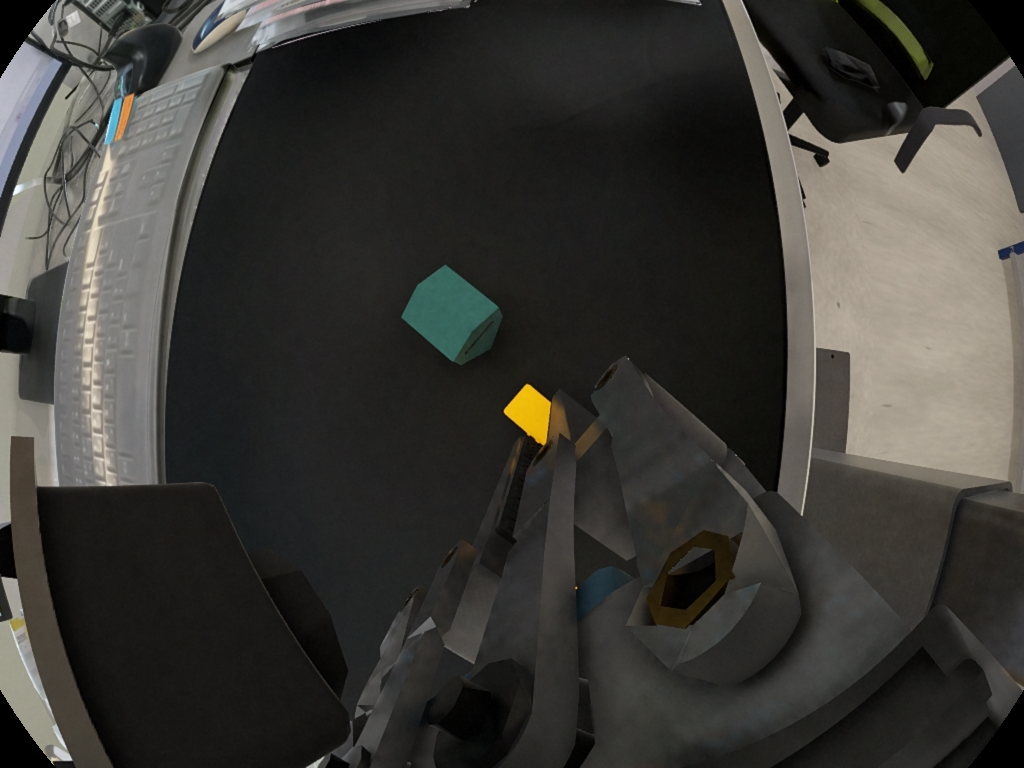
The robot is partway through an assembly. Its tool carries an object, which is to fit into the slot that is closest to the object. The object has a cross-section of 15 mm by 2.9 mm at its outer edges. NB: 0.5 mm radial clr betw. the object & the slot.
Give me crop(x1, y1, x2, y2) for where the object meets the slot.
crop(410, 300, 570, 460)
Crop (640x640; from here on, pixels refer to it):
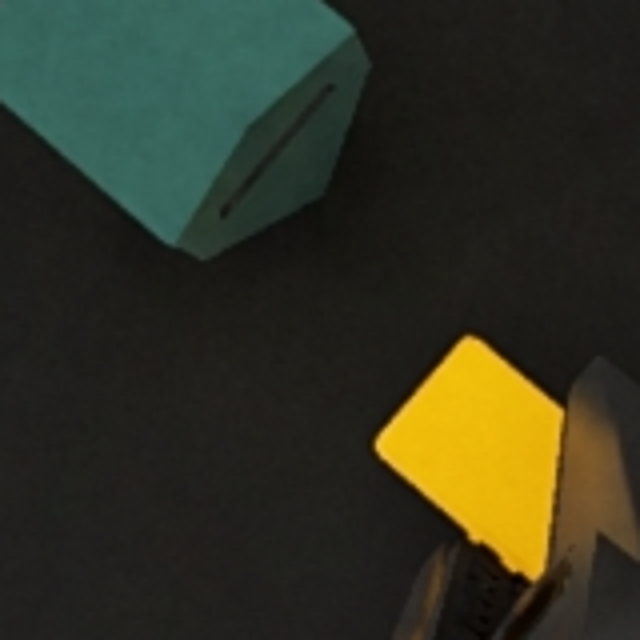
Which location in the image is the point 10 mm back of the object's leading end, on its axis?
(497, 454)
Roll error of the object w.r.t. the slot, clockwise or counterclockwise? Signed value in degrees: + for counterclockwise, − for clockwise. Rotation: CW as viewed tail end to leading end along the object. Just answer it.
-8
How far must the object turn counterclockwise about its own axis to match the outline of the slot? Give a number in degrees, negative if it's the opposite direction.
8
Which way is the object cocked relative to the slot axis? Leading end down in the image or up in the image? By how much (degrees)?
0°
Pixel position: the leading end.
(420, 389)
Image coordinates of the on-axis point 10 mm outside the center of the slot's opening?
(351, 213)
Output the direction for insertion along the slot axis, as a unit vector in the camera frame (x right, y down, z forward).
[-0.76, -0.64, 0.09]
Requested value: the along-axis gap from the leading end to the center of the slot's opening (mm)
26
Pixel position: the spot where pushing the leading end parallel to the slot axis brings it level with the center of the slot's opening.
(223, 222)
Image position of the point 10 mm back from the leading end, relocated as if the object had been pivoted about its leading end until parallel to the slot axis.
(497, 454)
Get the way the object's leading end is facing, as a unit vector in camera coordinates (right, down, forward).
[-0.76, -0.64, 0.14]
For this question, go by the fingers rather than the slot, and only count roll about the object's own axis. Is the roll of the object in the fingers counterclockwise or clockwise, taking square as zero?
clockwise
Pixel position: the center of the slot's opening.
(276, 150)
